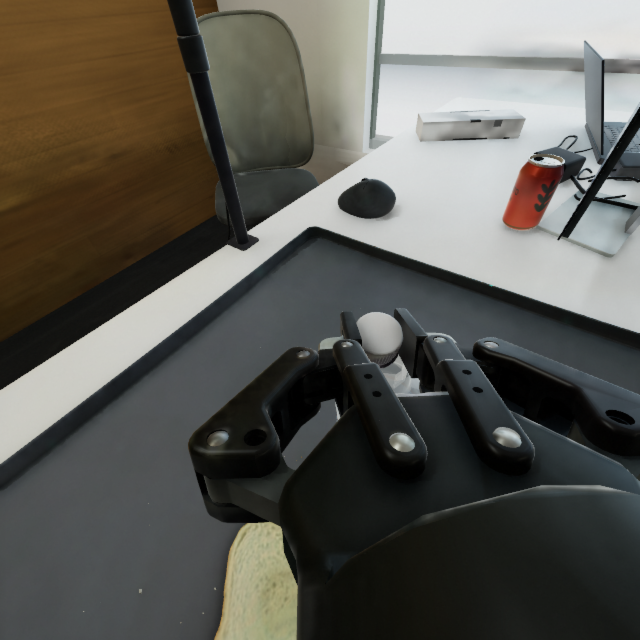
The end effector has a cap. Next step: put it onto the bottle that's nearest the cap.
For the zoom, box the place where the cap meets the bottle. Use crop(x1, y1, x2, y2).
crop(310, 290, 440, 420)
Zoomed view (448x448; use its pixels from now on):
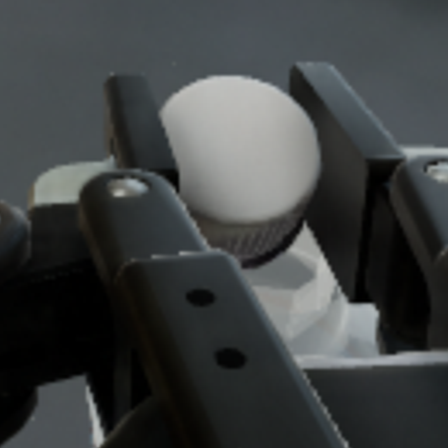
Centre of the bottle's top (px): [274, 242]
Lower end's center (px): [220, 193]
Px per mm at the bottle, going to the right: 6.3
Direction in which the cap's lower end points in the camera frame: [0.01, 0.51, 0.86]
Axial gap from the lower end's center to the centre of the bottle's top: 7.1 mm
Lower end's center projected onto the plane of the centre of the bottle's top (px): [217, 219]
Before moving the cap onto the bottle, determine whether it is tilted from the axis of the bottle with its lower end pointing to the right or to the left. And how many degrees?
Left, 6°
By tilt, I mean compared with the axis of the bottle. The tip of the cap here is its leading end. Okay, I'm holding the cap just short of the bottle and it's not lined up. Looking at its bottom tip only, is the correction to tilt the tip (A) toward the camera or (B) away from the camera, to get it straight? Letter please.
A
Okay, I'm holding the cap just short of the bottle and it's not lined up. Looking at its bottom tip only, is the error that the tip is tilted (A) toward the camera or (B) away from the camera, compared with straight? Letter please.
B
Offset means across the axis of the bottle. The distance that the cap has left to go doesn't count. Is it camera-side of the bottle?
No.
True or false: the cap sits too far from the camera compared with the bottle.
True
